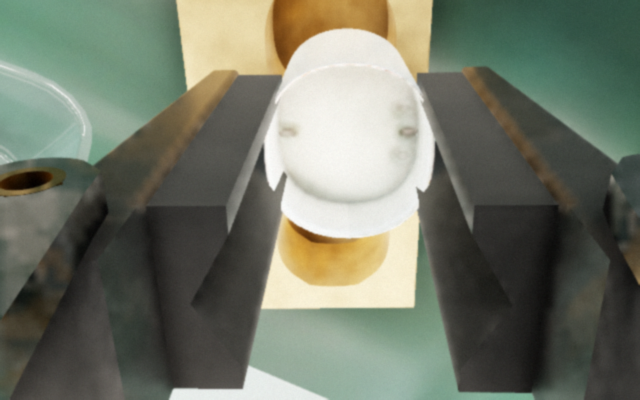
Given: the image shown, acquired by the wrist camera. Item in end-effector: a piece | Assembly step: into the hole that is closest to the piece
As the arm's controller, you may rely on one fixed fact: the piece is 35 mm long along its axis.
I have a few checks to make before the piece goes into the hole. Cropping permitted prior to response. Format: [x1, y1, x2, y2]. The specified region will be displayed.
[190, 0, 520, 330]
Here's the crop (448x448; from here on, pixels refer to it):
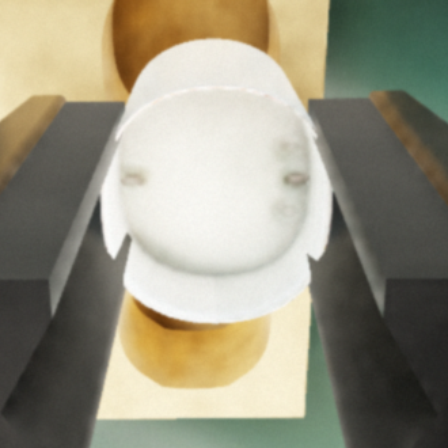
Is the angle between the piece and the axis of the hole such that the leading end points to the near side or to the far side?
Far side
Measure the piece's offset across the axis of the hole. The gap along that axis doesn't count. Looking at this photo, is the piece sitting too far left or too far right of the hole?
It's sitting too far right.
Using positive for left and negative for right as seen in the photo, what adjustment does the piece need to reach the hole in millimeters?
+2.8 mm
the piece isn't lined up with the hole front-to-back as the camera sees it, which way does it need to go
forward, toward the camera
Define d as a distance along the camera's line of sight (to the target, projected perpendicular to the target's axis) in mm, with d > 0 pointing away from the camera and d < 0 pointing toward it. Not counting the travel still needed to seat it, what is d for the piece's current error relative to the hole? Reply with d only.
9.2
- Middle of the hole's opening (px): [190, 67]
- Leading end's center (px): [211, 136]
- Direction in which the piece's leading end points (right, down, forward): [0.02, -0.41, 0.91]
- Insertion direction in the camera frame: [0.01, -0.46, 0.89]
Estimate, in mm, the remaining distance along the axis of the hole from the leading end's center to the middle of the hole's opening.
Hard to tell when looking along the axis: roughly 0 to 14 mm. A look from the side would settle it.
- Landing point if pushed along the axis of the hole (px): [210, 122]
